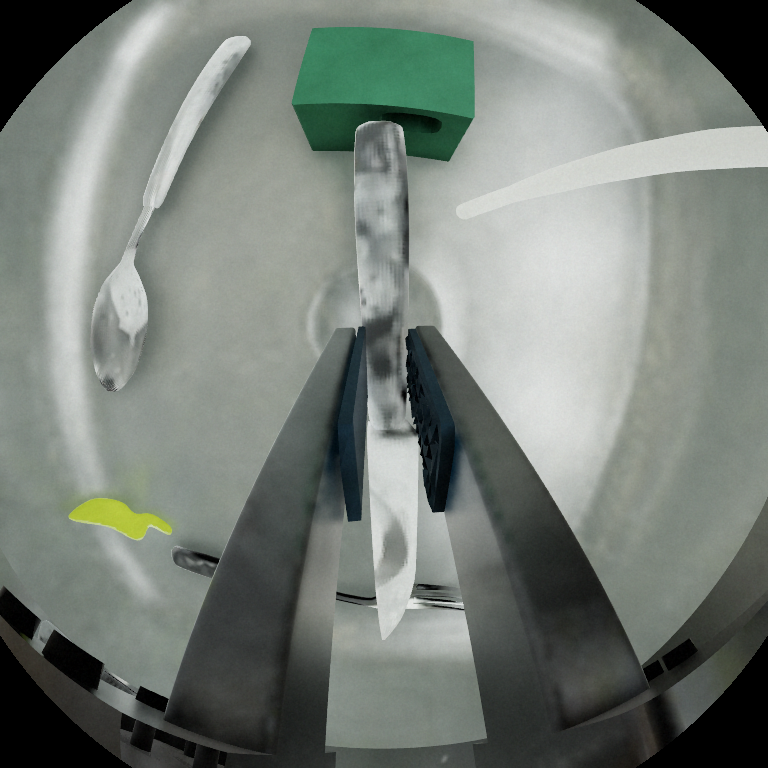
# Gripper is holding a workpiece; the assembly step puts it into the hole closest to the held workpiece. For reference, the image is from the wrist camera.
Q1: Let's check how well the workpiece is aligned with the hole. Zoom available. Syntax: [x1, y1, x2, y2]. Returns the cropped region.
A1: [260, 50, 500, 290]
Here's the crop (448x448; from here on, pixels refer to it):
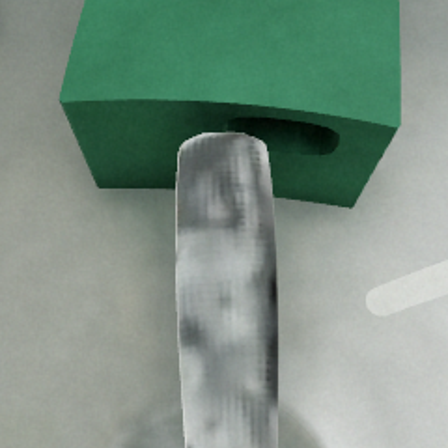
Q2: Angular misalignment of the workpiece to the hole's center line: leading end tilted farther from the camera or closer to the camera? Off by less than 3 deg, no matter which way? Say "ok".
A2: farther
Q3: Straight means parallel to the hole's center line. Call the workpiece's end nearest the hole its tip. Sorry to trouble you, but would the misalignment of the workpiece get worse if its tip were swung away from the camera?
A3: Yes
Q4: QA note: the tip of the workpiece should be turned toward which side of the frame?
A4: Right
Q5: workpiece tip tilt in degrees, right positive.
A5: -6.4
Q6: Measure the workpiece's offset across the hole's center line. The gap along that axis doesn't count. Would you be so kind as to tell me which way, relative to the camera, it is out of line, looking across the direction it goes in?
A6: Toward the camera
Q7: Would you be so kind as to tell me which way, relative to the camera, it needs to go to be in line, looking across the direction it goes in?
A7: Away from the camera
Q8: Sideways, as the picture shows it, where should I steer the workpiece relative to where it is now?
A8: Further right
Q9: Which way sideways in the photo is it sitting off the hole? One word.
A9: left
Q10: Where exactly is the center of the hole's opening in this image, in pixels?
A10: (281,136)
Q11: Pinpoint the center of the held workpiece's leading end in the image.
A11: (222,138)
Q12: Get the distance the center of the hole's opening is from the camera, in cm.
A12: 12.0 cm
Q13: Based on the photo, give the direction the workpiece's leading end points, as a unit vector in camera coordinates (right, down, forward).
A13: [-0.02, -0.98, -0.19]
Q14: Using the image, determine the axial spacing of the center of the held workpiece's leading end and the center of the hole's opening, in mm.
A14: 3 mm
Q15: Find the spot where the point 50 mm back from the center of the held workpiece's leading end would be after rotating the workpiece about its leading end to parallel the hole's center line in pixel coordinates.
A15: (195,398)
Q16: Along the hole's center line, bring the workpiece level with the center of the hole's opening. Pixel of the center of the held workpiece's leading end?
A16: (224,125)
